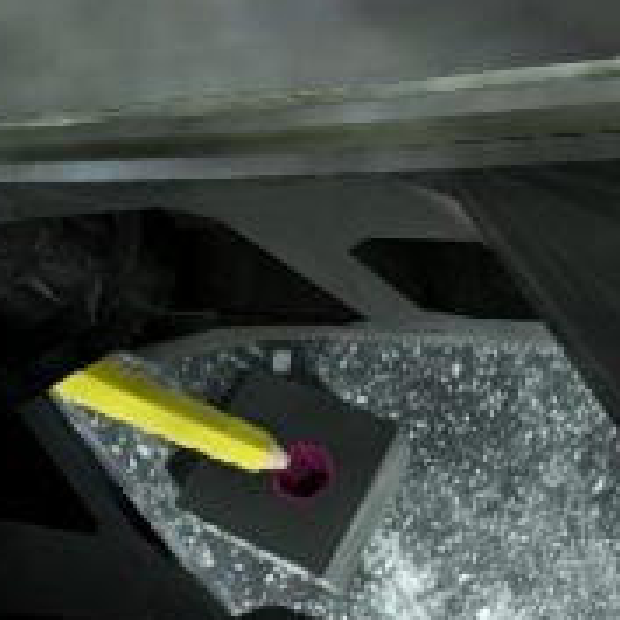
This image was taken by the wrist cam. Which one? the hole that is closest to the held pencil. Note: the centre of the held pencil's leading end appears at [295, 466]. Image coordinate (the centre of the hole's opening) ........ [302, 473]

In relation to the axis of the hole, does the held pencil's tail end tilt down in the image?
no
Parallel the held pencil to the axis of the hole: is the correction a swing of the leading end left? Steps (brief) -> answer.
Leading end at [295, 466]
30 mm back along its center line: [185, 421]
If it were straight, that would be at [262, 422]
The difference has a component of 80.7 px left
At about 6.85 px/mm, that's 80.7 / 6.85 = 11.8 mm
Its tail end leans asin(11.8 / 30) = 23° that way, so its leading end points right
So: yes
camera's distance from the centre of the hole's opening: 18.7 cm
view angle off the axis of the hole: 15 degrees
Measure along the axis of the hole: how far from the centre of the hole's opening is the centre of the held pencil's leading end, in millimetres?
Can't tell exactly when looking along the axis: about 0 to 18 mm. A look from the side would help.
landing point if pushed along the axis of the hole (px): [300, 472]
